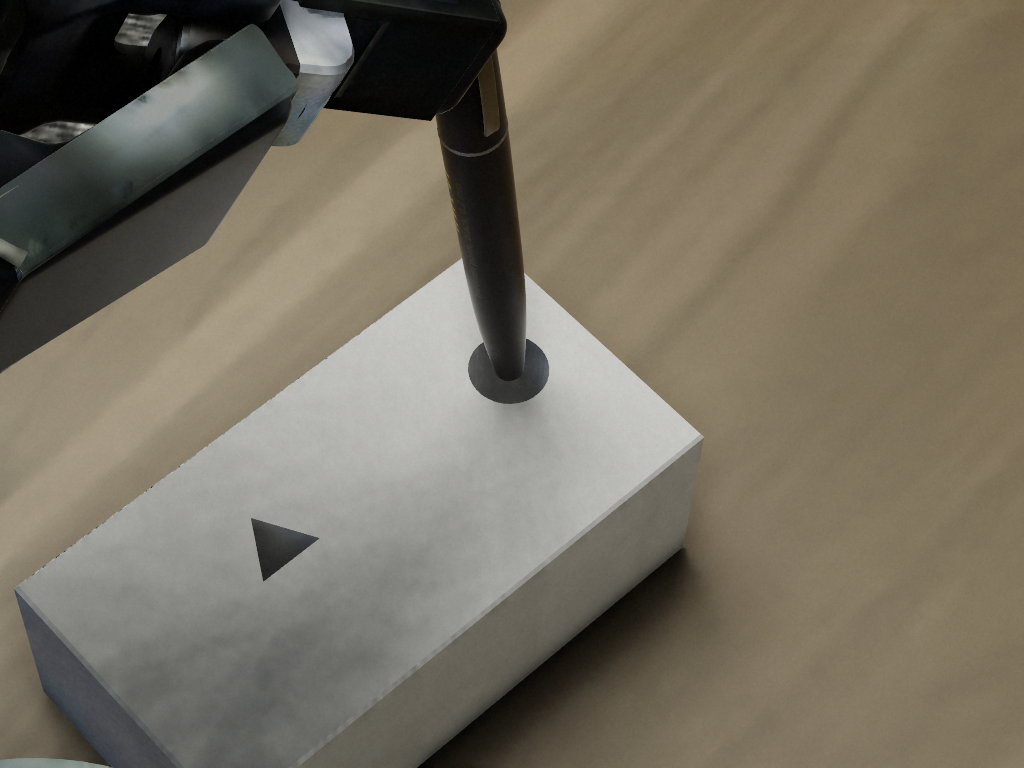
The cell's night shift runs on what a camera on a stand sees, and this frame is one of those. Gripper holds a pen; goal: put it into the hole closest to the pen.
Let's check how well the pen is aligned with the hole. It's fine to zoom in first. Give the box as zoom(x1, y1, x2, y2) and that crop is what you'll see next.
zoom(390, 210, 630, 450)
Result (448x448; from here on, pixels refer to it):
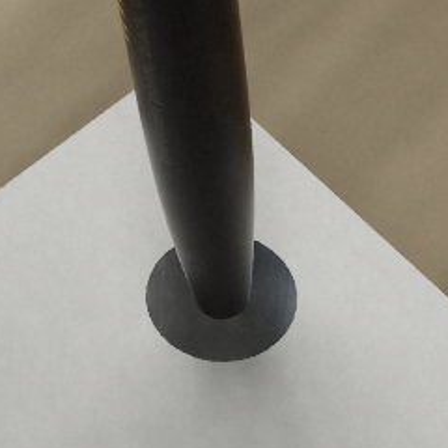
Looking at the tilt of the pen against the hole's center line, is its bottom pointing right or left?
Right
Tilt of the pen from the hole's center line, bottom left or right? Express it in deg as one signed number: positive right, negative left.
6
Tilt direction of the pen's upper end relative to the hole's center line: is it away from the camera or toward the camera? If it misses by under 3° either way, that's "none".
none
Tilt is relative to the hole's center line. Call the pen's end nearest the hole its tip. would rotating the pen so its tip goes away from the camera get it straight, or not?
no
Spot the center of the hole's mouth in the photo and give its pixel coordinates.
(221, 296)
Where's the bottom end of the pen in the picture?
(222, 295)
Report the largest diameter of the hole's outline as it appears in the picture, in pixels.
152 px
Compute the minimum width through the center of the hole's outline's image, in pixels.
128 px
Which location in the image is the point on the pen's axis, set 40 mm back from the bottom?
(188, 67)
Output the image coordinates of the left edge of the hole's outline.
(145, 292)
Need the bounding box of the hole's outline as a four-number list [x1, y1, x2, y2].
[145, 232, 297, 362]
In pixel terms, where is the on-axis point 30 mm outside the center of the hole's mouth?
(232, 119)
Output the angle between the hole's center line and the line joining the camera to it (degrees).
32°
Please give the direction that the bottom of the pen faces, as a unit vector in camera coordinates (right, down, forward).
[0.07, 0.49, 0.87]
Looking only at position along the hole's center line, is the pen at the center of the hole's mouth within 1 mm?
Yes
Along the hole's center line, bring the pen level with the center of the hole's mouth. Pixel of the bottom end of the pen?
(222, 297)
